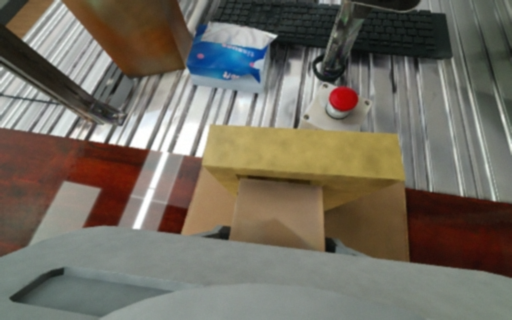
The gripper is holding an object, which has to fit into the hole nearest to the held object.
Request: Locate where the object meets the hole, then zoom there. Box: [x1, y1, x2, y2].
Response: [210, 80, 410, 280]
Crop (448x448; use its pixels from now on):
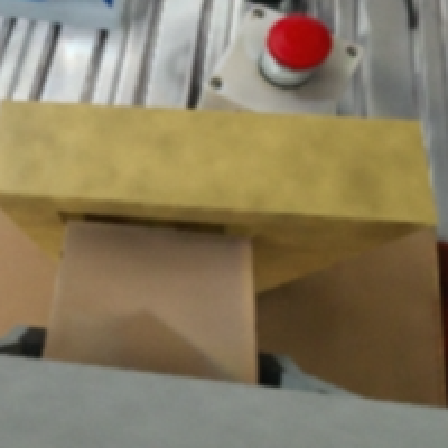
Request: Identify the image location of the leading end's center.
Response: (153, 257)
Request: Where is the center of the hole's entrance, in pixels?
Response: (153, 241)
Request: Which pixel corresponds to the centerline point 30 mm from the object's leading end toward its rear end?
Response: (147, 341)
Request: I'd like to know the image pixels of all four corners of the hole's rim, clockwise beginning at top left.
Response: (56, 210), (264, 227), (222, 263), (80, 251)
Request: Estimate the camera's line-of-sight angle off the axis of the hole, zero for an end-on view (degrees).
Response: 77°
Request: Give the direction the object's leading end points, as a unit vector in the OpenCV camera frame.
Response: [0.13, -0.87, 0.47]
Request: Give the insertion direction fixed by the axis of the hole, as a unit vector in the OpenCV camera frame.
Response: [0.10, -0.93, 0.35]
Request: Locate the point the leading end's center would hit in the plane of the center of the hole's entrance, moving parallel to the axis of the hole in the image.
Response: (154, 244)
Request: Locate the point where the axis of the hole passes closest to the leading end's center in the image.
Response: (152, 254)
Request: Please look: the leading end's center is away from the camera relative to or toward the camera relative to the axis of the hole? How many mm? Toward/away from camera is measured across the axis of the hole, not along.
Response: Unclear from this view: somewhere between 1.0 mm away and 17.0 mm away. I'd look again from closer, or from another side.
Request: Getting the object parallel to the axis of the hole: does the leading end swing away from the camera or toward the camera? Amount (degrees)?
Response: toward, 8°
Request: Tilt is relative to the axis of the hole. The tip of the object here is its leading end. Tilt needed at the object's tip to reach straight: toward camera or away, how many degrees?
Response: Toward, 8°
